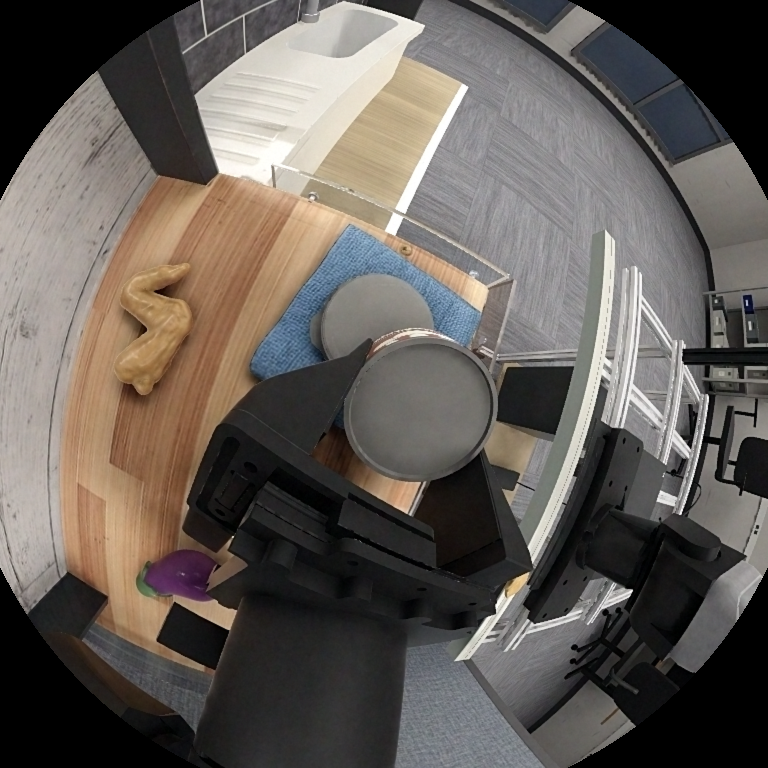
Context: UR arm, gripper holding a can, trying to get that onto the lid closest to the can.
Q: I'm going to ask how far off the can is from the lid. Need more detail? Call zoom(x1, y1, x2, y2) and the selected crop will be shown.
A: zoom(220, 150, 590, 520)
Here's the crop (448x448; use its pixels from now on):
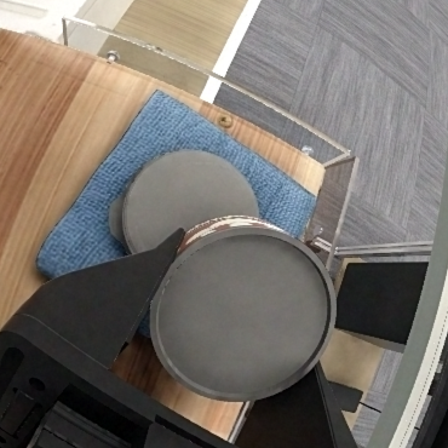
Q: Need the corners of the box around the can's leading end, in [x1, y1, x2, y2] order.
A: [154, 214, 307, 361]
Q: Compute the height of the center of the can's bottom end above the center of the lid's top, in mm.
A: 12.9
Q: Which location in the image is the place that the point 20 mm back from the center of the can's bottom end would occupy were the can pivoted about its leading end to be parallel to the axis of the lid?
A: (253, 297)
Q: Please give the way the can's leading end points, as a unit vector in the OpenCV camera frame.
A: [-0.06, -0.31, 0.95]
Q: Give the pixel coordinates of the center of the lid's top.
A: (195, 216)
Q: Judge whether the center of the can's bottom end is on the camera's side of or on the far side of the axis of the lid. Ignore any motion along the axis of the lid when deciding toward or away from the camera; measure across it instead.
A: far side
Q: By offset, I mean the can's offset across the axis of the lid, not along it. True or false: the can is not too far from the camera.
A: False
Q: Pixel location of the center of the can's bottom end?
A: (233, 293)
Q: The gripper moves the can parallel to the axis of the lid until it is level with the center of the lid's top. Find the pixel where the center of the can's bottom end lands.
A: (223, 291)
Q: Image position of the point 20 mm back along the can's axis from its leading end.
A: (241, 312)
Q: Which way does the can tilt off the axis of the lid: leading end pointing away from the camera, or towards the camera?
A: away
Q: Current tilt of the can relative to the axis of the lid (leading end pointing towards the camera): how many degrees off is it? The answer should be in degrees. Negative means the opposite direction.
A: -14
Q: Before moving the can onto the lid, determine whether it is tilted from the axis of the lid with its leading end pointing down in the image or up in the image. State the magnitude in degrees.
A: 14° up
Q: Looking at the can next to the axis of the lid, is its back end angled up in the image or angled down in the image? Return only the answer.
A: down
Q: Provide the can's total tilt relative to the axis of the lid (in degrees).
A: 19
